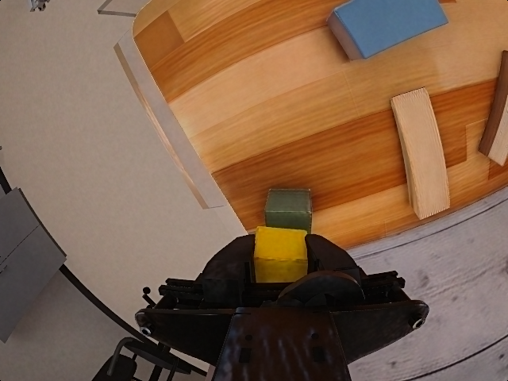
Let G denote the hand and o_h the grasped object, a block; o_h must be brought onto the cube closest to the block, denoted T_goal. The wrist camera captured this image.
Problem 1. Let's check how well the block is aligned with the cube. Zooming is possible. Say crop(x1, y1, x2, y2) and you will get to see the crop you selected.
crop(200, 180, 350, 330)
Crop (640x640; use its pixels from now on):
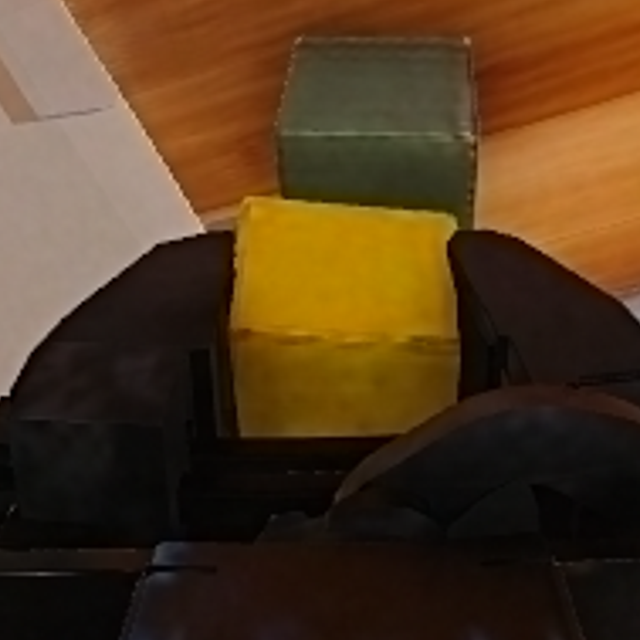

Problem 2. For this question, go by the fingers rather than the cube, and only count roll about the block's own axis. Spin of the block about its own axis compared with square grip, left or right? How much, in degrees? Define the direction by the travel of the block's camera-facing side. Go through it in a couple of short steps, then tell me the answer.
Across its leading end, its midline runs from (234, 279) to (437, 295)
Square in the fingers, that would run from (235, 291) to (439, 283)
So it's rolled about 9° right
=> right, 9°

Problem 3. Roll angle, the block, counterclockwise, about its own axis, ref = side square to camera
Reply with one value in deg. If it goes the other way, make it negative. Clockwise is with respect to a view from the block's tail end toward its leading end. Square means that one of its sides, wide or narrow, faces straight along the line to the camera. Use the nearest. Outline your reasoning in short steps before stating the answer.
Across its leading end, its midline runs from (234, 279) to (437, 295)
Square to the camera, that would run from (234, 291) to (439, 283)
So it's rolled about 8° clockwise
=> -8

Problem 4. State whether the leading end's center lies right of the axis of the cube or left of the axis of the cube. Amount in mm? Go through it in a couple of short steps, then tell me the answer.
Leading end at (337, 288), cube at (376, 212)
Gap along the axis ≈ 16.0 mm
Pushed straight on, it lands at (346, 214)
Its miss has a component of 30.5 px left
Scale that way ≈ 6.51 px/mm
Offset = 30.5 / 6.51 = 4.7 mm
=> left, 4.7 mm

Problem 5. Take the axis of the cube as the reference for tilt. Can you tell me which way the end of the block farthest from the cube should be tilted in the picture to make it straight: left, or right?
Left

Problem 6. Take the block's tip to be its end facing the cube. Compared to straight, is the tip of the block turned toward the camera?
No

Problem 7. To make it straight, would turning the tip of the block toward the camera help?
Yes

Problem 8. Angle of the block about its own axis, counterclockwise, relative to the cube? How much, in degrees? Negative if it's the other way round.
-9

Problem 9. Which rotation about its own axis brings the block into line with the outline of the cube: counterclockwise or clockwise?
counterclockwise

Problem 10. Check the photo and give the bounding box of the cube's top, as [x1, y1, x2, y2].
[271, 133, 480, 281]

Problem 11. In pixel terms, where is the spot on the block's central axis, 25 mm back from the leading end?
(340, 411)

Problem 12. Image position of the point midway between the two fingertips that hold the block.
(346, 321)

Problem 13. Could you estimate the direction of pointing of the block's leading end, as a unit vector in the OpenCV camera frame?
[0.08, -0.37, 0.93]

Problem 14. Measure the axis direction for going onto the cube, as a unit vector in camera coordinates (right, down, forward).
[0.17, -0.51, 0.84]

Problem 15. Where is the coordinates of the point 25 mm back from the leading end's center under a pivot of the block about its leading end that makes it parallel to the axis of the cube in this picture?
(318, 431)
